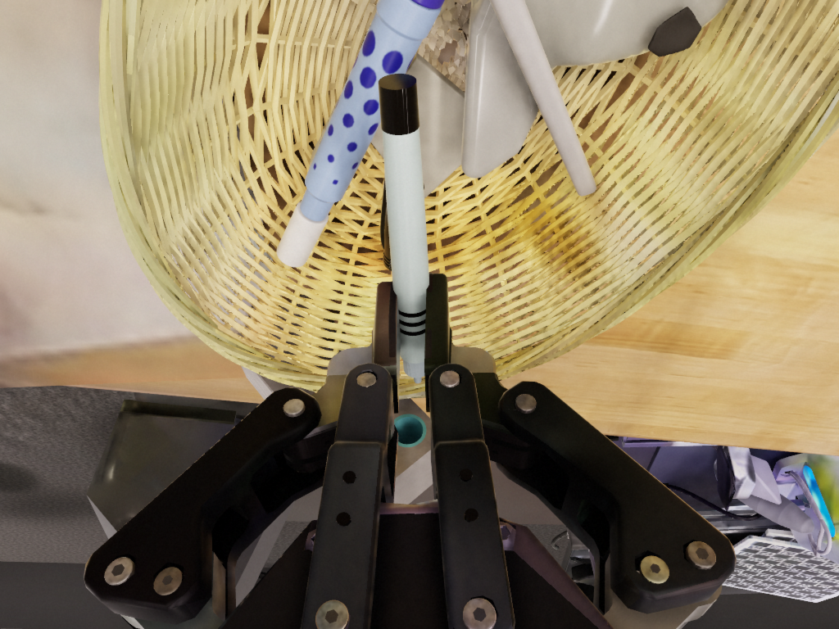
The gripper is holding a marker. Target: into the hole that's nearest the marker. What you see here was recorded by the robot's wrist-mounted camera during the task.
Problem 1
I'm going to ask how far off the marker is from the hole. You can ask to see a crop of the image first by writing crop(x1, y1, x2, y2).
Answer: crop(320, 300, 540, 520)
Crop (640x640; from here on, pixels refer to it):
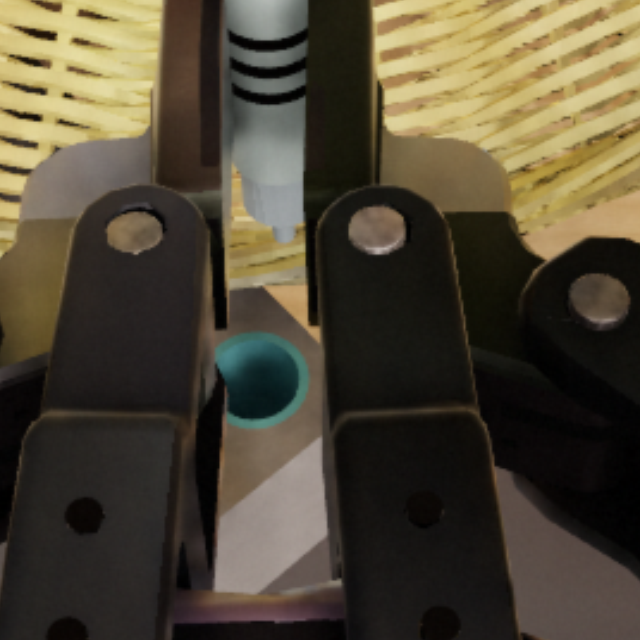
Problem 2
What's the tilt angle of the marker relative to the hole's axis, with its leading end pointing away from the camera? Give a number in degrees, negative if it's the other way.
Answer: -6.5
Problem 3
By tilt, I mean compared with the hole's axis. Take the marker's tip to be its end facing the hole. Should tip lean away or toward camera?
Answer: away
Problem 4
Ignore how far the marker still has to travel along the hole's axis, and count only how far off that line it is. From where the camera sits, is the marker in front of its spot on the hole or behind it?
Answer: behind
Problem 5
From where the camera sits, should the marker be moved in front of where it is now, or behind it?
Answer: in front
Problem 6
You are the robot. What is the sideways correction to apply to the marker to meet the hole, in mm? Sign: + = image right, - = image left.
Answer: -5 mm
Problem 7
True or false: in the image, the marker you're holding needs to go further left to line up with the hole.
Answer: True
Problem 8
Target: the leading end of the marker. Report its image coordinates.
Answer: (284, 239)
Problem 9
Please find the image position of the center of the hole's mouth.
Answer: (255, 379)
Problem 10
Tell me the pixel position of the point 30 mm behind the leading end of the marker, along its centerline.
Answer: (272, 67)
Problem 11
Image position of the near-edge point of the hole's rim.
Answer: (258, 419)
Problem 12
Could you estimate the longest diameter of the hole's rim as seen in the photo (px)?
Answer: 89 px
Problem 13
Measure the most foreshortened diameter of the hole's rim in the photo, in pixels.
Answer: 79 px
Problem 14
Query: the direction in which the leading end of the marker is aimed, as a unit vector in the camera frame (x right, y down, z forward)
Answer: [0.04, 0.71, 0.70]
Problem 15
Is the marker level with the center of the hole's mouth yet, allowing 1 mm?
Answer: no
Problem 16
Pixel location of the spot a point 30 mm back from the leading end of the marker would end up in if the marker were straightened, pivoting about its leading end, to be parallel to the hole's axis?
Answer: (274, 90)
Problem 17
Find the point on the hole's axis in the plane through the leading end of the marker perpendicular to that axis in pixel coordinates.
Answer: (241, 247)
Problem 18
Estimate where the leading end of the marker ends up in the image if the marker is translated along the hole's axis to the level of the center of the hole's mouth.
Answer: (293, 371)
